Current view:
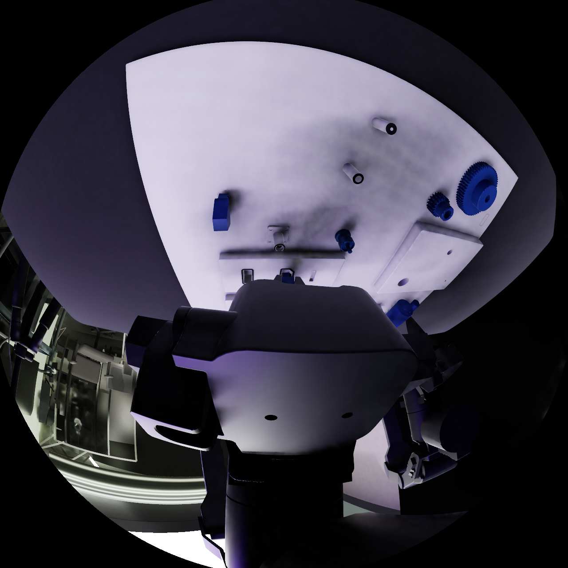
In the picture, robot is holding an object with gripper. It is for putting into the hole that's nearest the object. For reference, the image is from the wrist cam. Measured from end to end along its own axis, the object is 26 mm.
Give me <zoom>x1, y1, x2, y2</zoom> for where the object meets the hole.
<zoom>230, 220, 330, 320</zoom>
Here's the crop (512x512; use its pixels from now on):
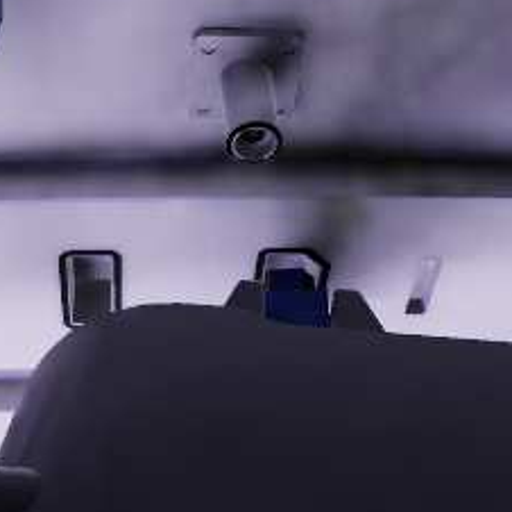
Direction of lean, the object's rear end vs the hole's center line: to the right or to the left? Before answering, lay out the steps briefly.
Leading end at (293, 306)
10 mm back along its center line: (294, 338)
If it were straight, that would be at (300, 350)
The difference has a component of 4.1 px to the left
At about 5.58 px/mm, that's 4.1 / 5.58 = 0.7 mm
Its rear end leans asin(0.7 / 10) = 4° that way, so its leading end points to the right
=> Left
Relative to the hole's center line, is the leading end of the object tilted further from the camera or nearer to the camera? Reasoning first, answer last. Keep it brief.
If it were straight, the object would be seen about 53° from end-on
It's seen about 35° from end-on
Its rear end leans 53 - 35 = 18° nearer to the camera, so its leading end points further from the camera
=> Further
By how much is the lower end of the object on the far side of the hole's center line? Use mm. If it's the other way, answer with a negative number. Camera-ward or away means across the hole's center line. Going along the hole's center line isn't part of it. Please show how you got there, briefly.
Leading end at (293, 306), hole at (289, 287)
Gap along the axis ≈ 4.7 mm
Pushed straight in, it lands at (290, 286)
Its miss has a component of 1.0 px nearer to the camera
Scale that way ≈ 3.28 px/mm
Offset = 1.0 / 3.28 = 0.3 mm
=> -0.3
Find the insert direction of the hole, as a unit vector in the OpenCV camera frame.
[-0.12, -0.80, 0.59]
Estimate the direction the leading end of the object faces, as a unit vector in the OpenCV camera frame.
[0.00, -0.59, 0.81]
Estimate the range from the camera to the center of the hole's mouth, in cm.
19.5 cm
